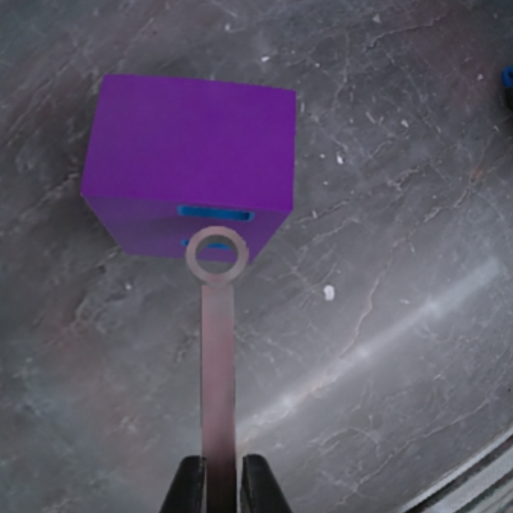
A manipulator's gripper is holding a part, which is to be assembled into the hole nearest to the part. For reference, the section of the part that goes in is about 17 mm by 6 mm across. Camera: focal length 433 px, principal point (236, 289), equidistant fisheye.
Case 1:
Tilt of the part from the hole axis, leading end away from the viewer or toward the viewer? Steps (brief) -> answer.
If it were straight, the part would be seen about 75° from end-on
It's seen about 65° from end-on
Its tail end leans 75 - 65 = 10° toward the viewer, so its leading end points away from the viewer
So: Away
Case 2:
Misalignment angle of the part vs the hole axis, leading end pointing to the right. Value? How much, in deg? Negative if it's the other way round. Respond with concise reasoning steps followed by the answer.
Leading end at (216, 229)
50 mm back along its center line: (218, 418)
If it were straight, that would be at (202, 414)
The difference has a component of 15.8 px to the right
At about 3.94 px/mm, that's 15.8 / 3.94 = 4.0 mm
Its tail end leans asin(4.0 / 50) = 5° that way, so its leading end points to the left
So: -5
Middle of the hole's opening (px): (215, 213)
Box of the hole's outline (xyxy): [181, 206, 251, 220]
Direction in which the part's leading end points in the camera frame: [-0.02, -0.95, 0.30]
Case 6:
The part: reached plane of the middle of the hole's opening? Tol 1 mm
No
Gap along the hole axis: 5.4 mm
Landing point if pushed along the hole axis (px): (217, 210)
